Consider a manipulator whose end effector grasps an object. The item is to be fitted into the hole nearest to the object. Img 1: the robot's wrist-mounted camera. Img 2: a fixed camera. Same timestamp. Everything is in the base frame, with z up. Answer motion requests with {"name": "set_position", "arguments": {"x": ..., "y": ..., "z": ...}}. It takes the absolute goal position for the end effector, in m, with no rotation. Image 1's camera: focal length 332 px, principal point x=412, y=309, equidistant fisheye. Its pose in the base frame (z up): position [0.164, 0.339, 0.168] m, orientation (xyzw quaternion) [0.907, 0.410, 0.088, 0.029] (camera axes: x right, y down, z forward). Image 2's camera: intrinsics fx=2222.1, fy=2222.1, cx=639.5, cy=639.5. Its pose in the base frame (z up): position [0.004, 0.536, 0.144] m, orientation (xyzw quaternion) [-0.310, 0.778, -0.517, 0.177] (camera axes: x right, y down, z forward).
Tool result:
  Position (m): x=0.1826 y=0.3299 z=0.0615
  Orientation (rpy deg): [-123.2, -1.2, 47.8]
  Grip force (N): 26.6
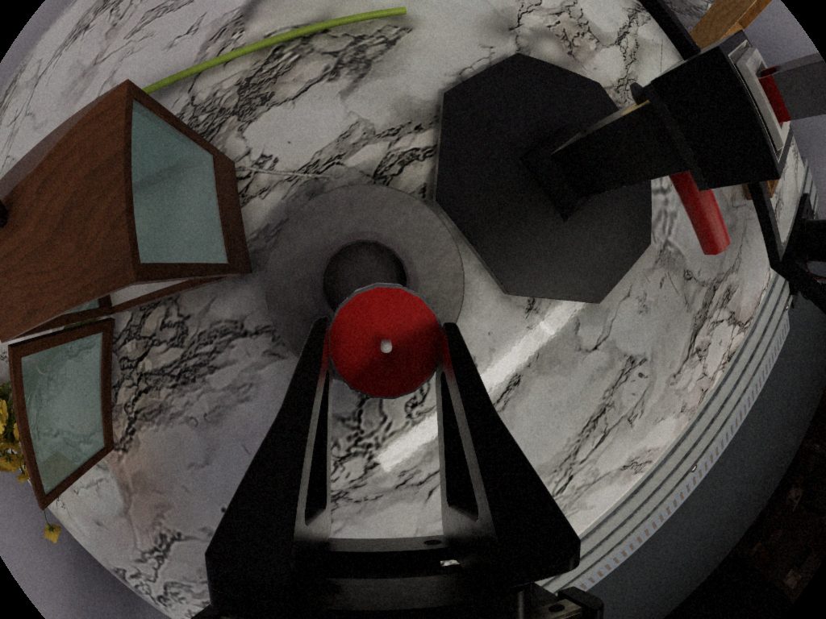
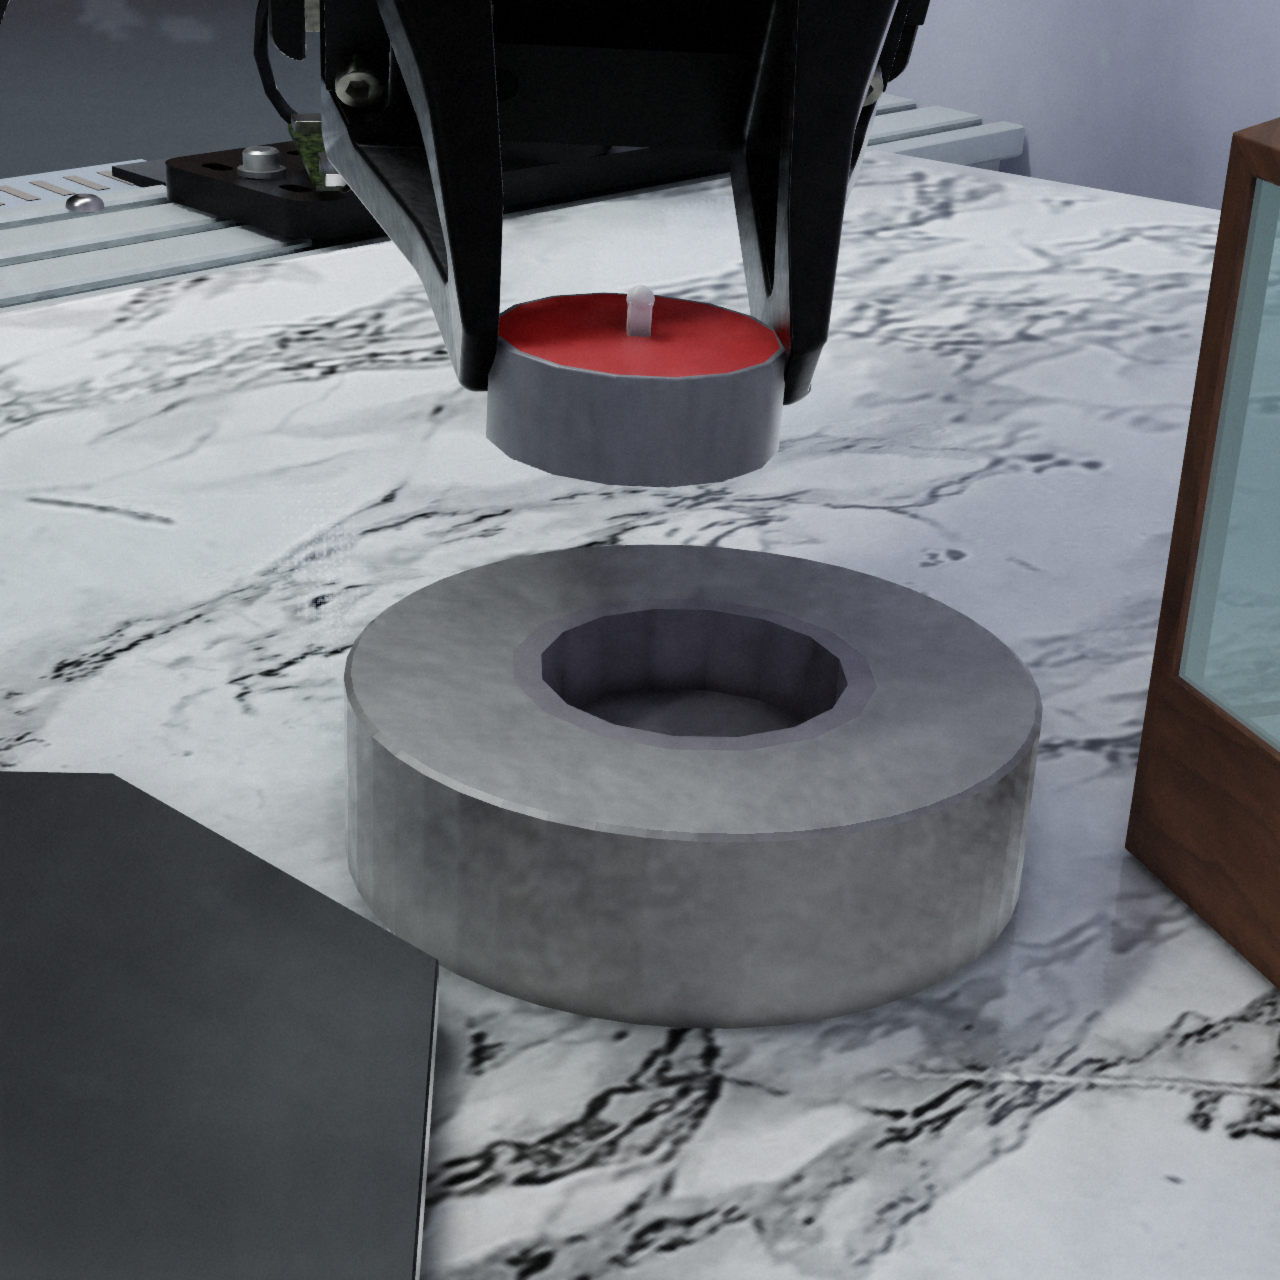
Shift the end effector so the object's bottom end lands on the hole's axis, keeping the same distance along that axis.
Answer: {"name": "set_position", "arguments": {"x": 0.1652, "y": 0.3356, "z": 0.0615}}
